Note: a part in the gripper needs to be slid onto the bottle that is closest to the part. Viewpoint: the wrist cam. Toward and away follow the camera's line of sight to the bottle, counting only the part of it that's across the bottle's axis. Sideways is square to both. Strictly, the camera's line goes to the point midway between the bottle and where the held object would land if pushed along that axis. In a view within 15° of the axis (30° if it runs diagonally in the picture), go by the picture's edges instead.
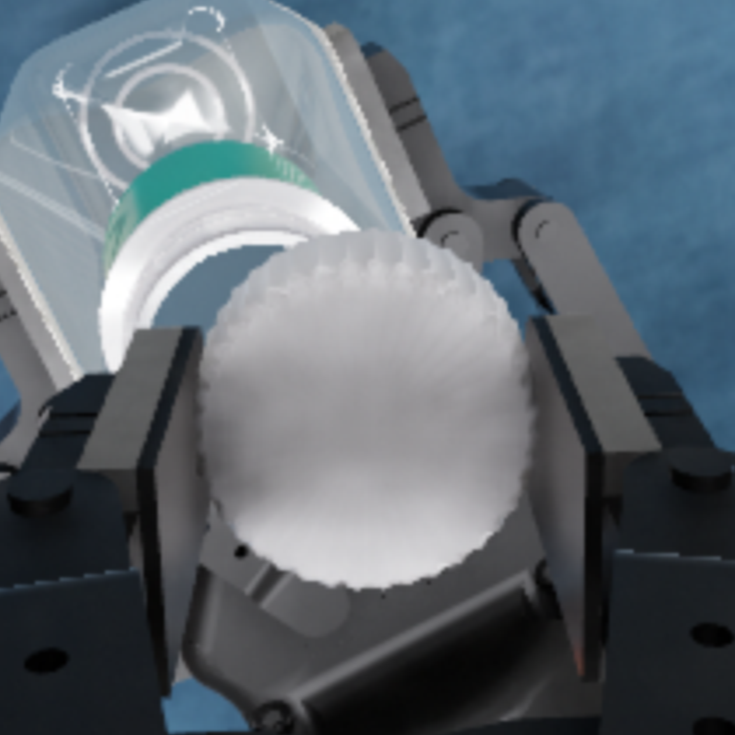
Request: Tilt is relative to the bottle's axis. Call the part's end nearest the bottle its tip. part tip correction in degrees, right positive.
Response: -10

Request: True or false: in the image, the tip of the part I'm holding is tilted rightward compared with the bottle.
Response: True

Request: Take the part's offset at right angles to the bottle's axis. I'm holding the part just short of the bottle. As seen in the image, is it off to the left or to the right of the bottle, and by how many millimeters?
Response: To the right, 9.2 mm

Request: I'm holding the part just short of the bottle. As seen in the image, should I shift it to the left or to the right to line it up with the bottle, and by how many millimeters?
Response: To the left, 9.2 mm

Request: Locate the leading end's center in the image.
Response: (364,384)

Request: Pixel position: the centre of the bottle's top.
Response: (260,353)

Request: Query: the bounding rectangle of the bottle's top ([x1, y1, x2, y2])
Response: [133, 232, 382, 472]

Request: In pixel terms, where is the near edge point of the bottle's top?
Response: (204,244)

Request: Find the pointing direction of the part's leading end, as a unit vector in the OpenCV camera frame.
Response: [-0.03, -0.20, 0.98]

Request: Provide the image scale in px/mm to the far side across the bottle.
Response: 7.8

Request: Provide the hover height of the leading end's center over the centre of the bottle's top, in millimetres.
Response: 14.6

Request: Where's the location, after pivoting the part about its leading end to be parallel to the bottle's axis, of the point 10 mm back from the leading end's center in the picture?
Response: (383,416)

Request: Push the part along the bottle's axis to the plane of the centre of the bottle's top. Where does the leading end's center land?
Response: (341,345)
